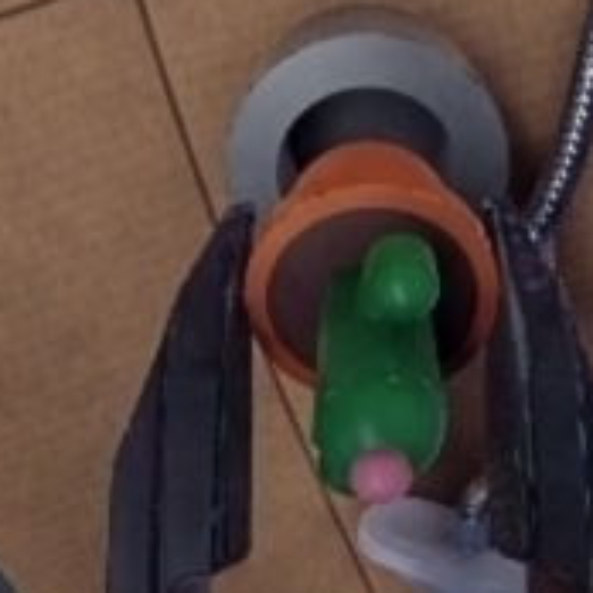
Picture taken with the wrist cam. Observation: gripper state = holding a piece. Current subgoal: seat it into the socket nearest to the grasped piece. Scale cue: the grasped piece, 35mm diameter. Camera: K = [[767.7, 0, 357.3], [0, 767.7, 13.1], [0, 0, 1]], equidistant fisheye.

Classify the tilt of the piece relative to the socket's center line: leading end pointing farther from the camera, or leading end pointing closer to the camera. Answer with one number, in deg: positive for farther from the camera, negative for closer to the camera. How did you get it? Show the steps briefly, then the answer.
If it were straight, the piece would be seen about 24° from end-on
It's seen about 25° from end-on
Its tail end leans 25 - 24 = 1° farther from the camera, so its leading end points closer to the camera
So: -1
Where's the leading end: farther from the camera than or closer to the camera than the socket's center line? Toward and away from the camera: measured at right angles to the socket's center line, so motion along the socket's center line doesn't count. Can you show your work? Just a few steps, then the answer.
Leading end at (368, 215), socket at (367, 174)
Gap along the axis ≈ 23.8 mm
Pushed straight in, it lands at (366, 167)
Its miss has a component of 7.5 px closer to the camera
Scale that way ≈ 4.66 px/mm
Offset = 7.5 / 4.66 = 1.6 mm
So: closer
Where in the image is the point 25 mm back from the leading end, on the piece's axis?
(371, 288)
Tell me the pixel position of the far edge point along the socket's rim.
(370, 255)
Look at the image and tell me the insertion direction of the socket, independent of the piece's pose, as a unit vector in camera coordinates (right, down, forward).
[0.00, -0.15, 0.99]
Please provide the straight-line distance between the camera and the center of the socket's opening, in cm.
15.4 cm
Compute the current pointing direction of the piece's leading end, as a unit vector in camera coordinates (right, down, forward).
[-0.01, -0.17, 0.99]
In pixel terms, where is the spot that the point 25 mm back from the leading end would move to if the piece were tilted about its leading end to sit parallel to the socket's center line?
(371, 286)
